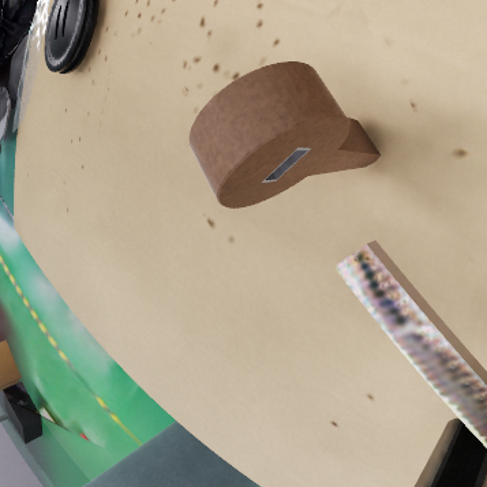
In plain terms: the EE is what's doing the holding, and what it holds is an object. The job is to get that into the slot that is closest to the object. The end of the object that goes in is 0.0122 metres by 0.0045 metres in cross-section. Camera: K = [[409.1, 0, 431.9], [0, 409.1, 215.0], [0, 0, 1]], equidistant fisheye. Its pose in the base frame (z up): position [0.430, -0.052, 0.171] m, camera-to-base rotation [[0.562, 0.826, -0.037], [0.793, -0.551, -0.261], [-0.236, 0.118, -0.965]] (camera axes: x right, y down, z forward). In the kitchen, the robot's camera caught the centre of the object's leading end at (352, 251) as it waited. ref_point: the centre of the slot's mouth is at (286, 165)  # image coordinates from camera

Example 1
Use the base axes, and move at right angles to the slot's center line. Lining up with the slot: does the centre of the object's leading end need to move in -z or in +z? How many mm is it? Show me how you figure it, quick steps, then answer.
Move right ≈ -2.7 mm, along [0.00, 0.88, -0.47]
Move away from the camera ≈ 6.6 mm, along [0.00, -0.47, -0.88]
z: -2.7 × -0.47 + 6.6 × -0.88 = -4.5 mm
Answer: 4.5 mm -z
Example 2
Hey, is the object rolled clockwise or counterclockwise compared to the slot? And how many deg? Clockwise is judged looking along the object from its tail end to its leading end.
6° counterclockwise
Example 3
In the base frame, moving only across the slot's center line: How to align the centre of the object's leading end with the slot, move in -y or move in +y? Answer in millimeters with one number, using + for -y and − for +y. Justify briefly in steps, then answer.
Move right ≈ -2.7 mm, along [0.00, 0.88, -0.47]
Move away from the camera ≈ 6.6 mm, along [0.00, -0.47, -0.88]
y: -2.7 × 0.88 + 6.6 × -0.47 = -5.5 mm
Answer: 5.5
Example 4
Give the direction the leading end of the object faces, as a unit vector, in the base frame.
[-0.99, -0.10, -0.03]
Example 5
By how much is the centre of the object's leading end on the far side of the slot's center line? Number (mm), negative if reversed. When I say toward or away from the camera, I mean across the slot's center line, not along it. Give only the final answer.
-6.6
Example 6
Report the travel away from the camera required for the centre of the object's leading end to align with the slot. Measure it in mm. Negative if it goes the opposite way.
6.6
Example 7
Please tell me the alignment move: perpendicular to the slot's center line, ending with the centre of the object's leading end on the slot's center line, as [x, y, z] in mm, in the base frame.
[0.0, -5.5, -4.6]
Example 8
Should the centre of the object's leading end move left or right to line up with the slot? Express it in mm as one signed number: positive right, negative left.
-2.7
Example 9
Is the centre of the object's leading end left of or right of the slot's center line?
Right
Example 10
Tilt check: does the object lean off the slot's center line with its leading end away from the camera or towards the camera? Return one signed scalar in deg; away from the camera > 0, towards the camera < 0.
4
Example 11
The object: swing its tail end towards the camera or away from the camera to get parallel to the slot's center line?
Away
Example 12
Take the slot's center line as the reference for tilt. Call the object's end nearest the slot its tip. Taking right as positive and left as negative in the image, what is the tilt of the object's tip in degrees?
-4°
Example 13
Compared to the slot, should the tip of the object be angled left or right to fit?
Right.
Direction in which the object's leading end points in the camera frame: [-0.63, -0.77, 0.09]
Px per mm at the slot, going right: 3.6
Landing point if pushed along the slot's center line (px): (290, 153)
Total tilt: 6°
